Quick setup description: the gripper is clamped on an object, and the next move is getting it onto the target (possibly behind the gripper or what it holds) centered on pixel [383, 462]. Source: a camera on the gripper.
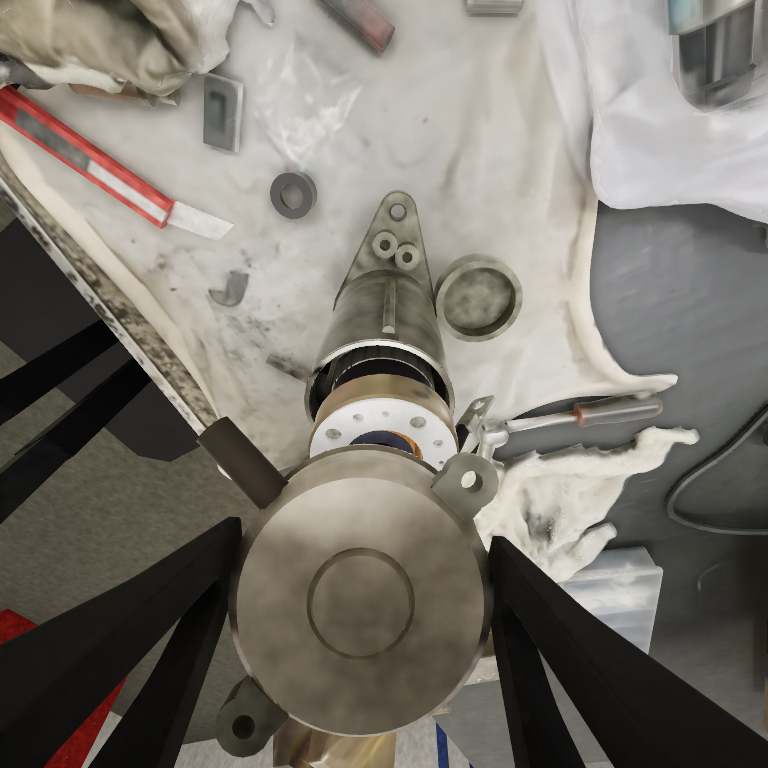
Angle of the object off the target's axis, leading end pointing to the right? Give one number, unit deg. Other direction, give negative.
0
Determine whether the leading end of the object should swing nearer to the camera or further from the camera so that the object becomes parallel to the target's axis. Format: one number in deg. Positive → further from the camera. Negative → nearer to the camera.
-36
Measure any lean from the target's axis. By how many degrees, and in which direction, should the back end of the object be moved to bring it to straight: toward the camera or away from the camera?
36°, away from the camera
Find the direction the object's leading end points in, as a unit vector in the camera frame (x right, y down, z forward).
[-0.02, 0.08, 1.00]
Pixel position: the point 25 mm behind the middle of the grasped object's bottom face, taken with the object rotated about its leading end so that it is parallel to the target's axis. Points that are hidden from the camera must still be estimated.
x=357, y=652
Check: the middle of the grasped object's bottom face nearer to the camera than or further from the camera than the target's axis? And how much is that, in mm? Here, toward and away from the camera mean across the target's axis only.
Further, 10.5 mm
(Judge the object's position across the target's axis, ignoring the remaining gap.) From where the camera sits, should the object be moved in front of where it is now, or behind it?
in front
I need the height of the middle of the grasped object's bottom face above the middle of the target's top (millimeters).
31.3 mm
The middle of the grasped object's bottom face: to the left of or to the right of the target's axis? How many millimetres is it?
Left, 3.8 mm
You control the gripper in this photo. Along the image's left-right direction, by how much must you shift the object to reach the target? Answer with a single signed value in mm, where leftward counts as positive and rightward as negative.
-3.8 mm
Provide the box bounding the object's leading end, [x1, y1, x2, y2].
[248, 444, 479, 681]
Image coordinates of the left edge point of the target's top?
x=309, y=457
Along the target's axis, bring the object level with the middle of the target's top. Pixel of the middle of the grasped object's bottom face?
x=371, y=482
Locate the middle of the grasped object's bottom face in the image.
x=364, y=560
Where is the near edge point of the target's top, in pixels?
x=388, y=401
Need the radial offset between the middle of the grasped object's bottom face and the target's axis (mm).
11.1 mm
